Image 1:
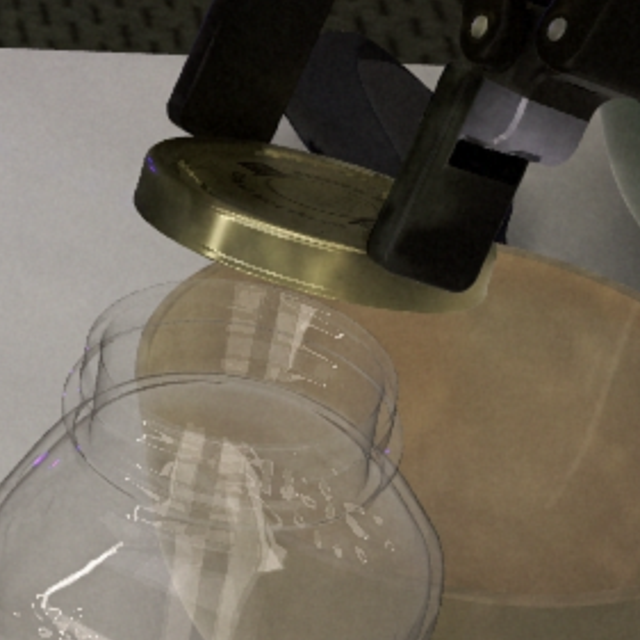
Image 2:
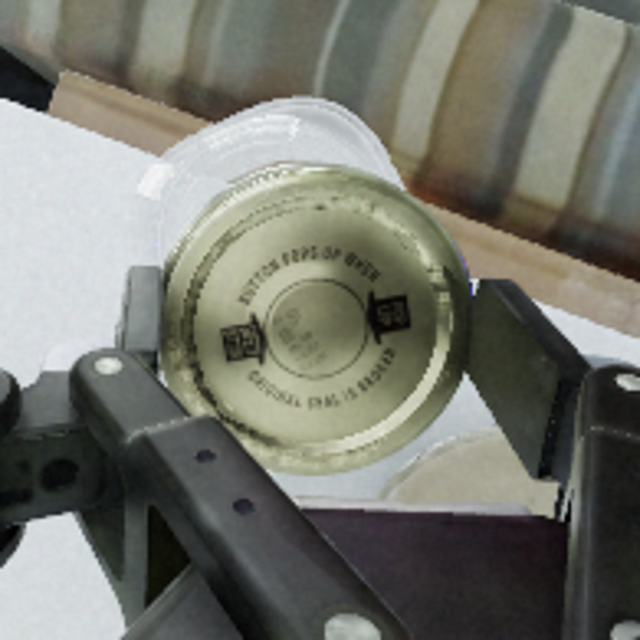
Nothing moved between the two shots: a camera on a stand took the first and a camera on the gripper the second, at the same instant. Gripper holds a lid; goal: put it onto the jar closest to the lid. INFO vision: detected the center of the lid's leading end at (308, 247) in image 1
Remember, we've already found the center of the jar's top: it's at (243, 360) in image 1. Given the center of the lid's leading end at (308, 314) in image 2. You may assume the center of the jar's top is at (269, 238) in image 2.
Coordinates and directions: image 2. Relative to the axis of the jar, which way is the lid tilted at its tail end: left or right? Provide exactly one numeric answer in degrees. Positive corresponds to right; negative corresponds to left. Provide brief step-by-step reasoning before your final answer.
Leading end at (308, 314)
10 mm back along its center line: (316, 329)
If it were straight, that would be at (308, 317)
The difference has a component of 8.0 px right
At about 4.95 px/mm, that's 8.0 / 4.95 = 1.6 mm
Its tail end leans asin(1.6 / 10) = 9° that way, so its leading end points left
Final answer: 9
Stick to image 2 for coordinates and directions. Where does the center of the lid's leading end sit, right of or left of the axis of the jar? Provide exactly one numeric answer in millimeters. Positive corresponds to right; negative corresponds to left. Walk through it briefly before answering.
Leading end at (308, 314), jar at (269, 238)
Gap along the axis ≈ 15.5 mm
Pushed straight on, it lands at (308, 311)
Its miss has a component of 38.2 px right
Scale that way ≈ 4.24 px/mm
Offset = 38.2 / 4.24 = 9.0 mm
Final answer: 9.0
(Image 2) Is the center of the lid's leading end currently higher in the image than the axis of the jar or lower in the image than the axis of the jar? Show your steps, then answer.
Leading end at (308, 314), jar at (269, 238)
Gap along the axis ≈ 15.5 mm
Pushed straight on, it lands at (308, 311)
Its miss has a component of 72.1 px down in the image
Scale that way ≈ 4.21 px/mm
Offset = 72.1 / 4.21 = 17.1 mm
Final answer: Lower
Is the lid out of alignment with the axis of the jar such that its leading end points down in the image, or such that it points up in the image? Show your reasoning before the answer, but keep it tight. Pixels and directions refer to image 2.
Leading end at (308, 314)
10 mm back along its center line: (316, 329)
If it were straight, that would be at (308, 317)
The difference has a component of 12.1 px down in the image
At about 4.91 px/mm, that's 12.1 / 4.91 = 2.5 mm
Its tail end leans asin(2.5 / 10) = 14° that way, so its leading end points up in the image
Final answer: Up
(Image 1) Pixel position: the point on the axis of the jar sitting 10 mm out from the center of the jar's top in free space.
(252, 313)
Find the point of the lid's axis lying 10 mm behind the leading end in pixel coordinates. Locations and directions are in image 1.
(323, 195)
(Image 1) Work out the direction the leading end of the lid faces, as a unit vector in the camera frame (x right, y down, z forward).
[-0.25, 0.92, 0.29]
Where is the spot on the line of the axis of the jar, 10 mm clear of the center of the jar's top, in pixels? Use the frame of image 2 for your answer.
(267, 237)
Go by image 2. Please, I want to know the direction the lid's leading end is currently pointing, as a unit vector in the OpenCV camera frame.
[-0.01, -0.18, 0.98]
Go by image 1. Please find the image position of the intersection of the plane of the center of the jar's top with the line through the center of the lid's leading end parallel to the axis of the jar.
(295, 318)
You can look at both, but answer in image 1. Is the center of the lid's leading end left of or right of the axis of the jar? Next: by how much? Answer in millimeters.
Right, 7.9 mm
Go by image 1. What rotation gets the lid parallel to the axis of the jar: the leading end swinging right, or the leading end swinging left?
Right
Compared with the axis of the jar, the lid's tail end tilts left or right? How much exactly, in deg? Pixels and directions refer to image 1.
Right, 5°
